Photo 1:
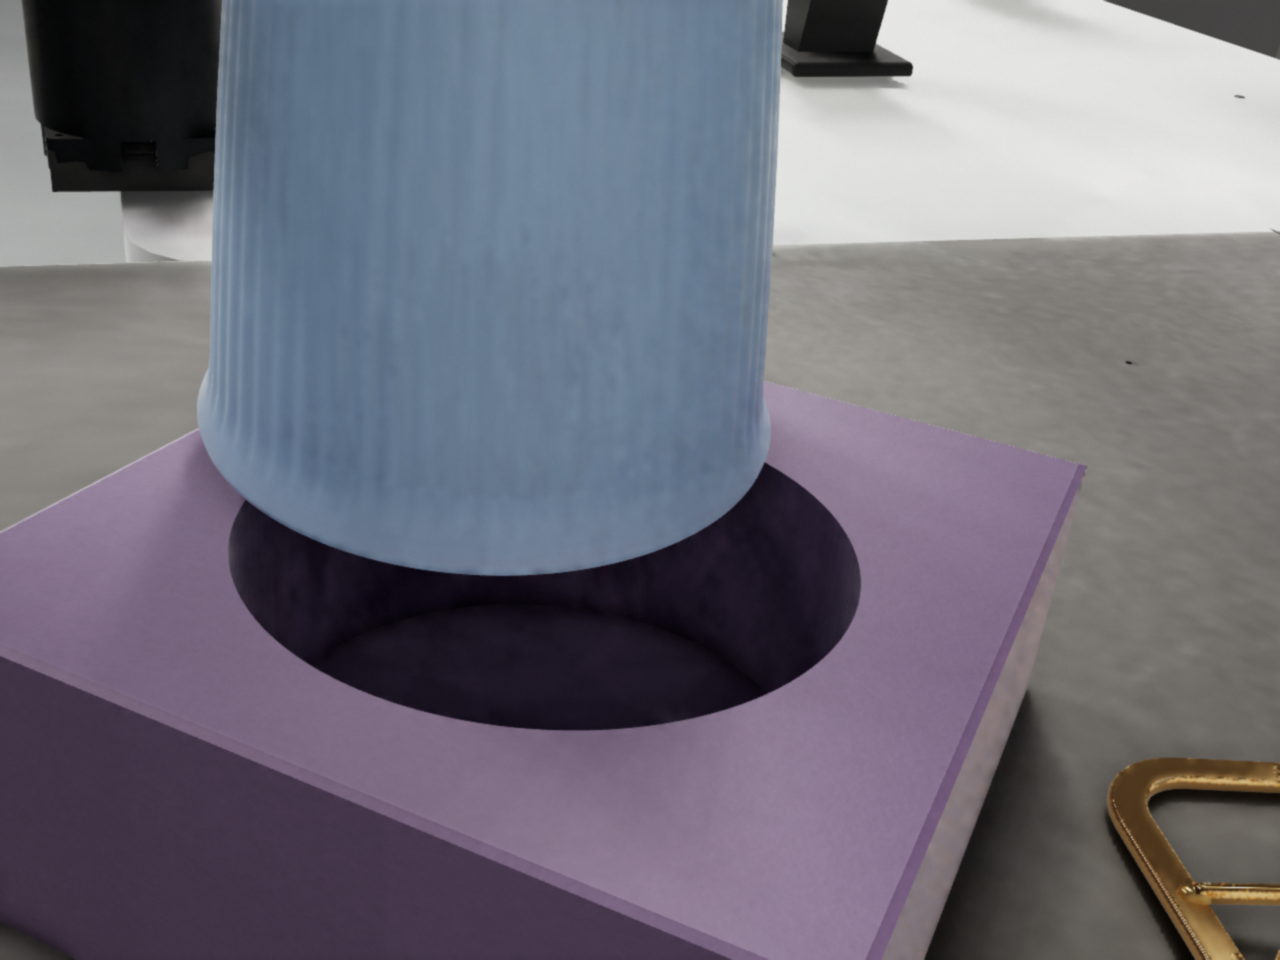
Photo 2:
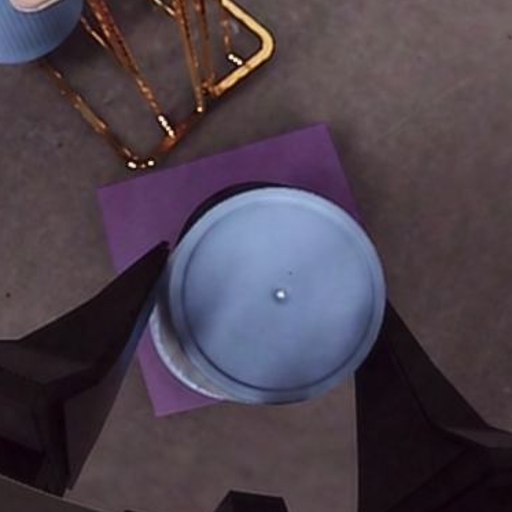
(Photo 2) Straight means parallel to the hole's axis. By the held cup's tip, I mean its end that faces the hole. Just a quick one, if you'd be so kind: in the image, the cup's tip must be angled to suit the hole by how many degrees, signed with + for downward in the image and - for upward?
-4.5°
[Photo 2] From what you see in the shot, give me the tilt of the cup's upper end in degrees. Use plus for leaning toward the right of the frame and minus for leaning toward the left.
4.6°
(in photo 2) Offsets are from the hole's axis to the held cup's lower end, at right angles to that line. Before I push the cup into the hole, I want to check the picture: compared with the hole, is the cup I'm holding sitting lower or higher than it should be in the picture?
lower
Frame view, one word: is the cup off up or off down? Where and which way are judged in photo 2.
down
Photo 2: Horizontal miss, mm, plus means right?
-10.6 mm
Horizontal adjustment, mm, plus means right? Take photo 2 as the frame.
10.6 mm
